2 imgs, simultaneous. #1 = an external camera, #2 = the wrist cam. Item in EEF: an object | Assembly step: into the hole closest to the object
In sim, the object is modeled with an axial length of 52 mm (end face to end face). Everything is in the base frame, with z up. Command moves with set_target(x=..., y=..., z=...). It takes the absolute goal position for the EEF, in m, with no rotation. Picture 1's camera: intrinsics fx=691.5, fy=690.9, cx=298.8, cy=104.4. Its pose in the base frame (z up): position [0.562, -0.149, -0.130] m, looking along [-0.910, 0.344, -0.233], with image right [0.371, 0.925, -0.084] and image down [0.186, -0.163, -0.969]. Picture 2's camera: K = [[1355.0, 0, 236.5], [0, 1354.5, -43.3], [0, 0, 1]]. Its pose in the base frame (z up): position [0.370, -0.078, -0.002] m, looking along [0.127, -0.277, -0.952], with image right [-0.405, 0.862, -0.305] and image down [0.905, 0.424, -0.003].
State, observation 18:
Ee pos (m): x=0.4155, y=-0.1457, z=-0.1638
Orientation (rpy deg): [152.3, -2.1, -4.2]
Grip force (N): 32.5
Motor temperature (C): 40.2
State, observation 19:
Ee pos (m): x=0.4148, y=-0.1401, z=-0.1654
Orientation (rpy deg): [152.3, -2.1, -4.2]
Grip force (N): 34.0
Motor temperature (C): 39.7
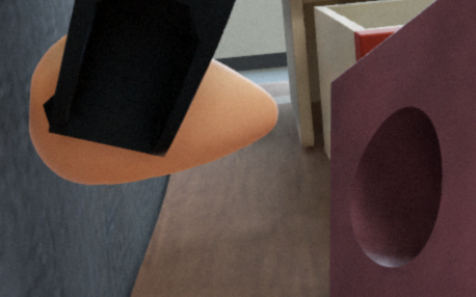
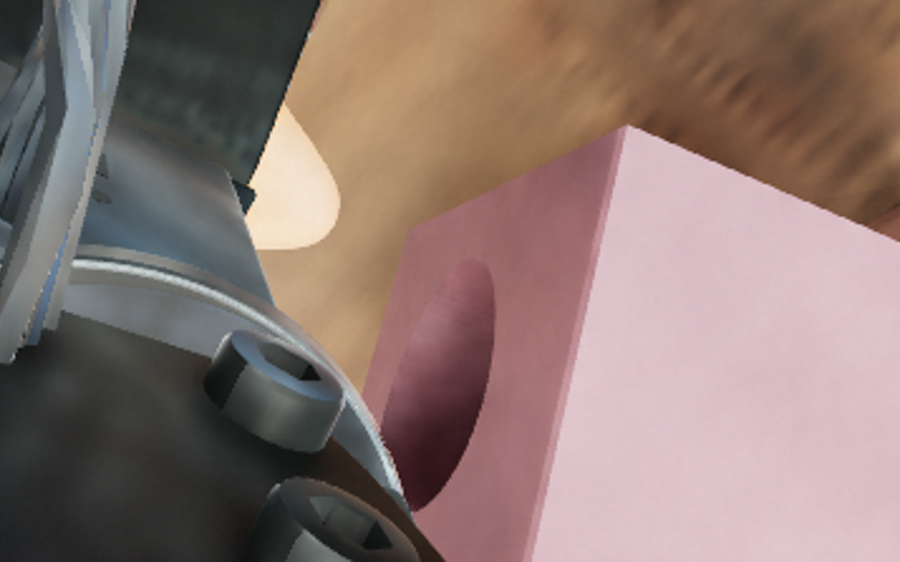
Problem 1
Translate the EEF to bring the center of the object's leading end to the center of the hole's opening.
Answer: set_target(x=0.4325, y=-0.1208, z=-0.1818)
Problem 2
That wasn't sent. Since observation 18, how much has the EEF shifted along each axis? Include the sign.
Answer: x=-0.0007, y=0.0056, z=-0.0016
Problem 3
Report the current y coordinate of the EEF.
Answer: -0.1401 m
